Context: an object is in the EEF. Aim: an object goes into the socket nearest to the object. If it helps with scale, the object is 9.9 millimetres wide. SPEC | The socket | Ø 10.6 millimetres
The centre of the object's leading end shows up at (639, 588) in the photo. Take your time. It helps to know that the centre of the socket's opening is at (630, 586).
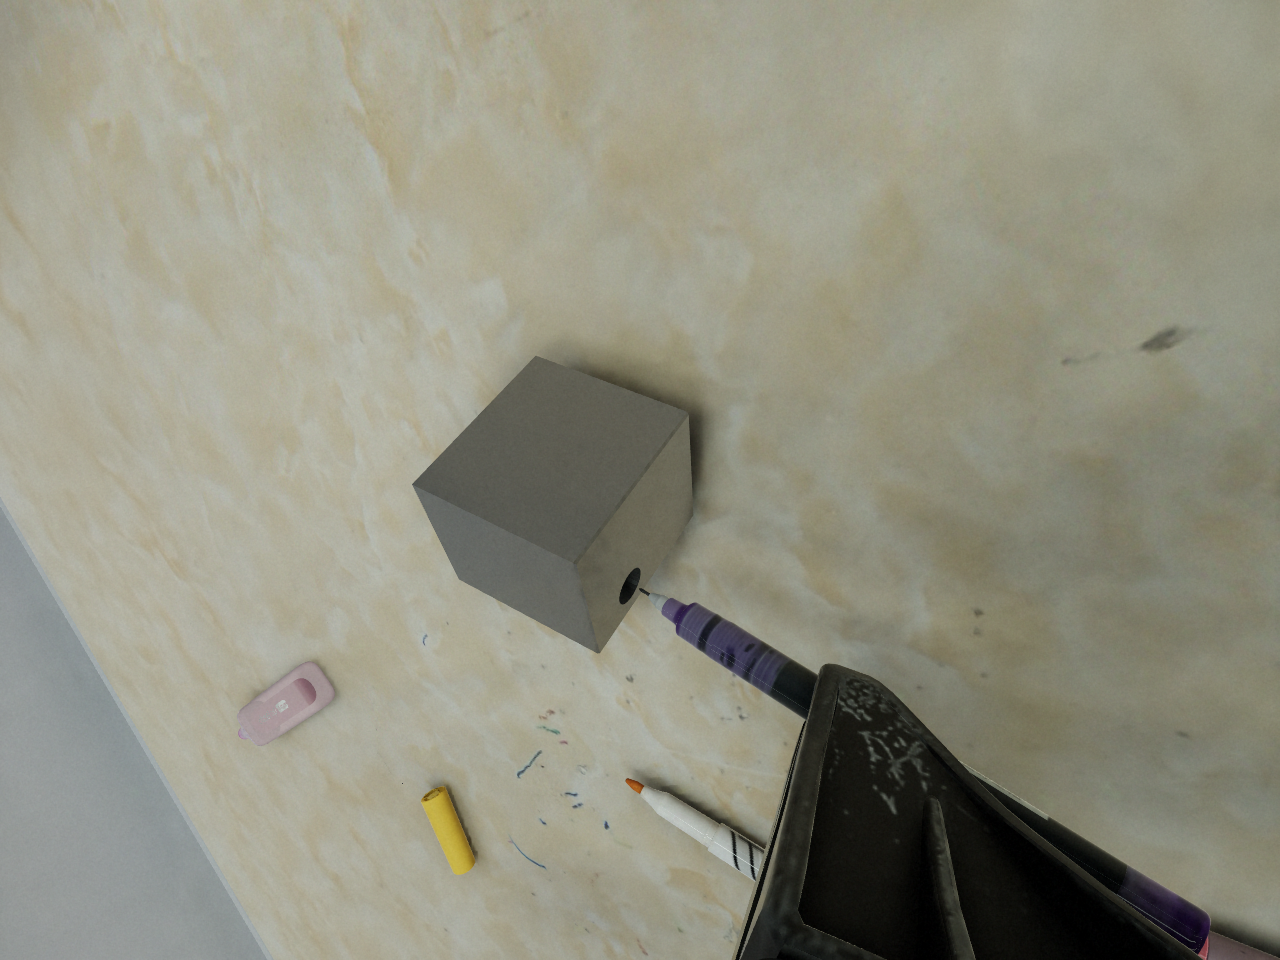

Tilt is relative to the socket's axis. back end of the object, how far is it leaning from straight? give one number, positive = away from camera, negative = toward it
-6°
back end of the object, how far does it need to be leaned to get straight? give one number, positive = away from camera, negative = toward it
+6°
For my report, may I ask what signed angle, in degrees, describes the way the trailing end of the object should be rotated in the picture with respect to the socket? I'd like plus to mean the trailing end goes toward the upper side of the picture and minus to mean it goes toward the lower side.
+6°
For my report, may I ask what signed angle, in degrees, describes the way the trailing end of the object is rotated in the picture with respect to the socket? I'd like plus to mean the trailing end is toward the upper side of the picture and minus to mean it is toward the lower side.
-6°
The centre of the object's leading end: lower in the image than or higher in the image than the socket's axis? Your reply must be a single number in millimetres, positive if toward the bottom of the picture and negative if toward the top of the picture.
-0.4
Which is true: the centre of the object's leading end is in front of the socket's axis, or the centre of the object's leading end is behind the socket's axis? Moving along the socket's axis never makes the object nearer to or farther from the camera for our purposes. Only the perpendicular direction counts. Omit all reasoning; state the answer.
in front
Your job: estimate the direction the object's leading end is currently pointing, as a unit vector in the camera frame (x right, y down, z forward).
[-0.77, -0.41, 0.49]
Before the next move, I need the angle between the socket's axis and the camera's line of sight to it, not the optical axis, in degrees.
70°
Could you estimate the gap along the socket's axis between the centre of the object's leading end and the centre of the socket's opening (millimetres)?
5.5 mm
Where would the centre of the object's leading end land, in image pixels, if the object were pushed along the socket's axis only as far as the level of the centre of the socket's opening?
(620, 579)
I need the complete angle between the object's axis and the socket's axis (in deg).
9°
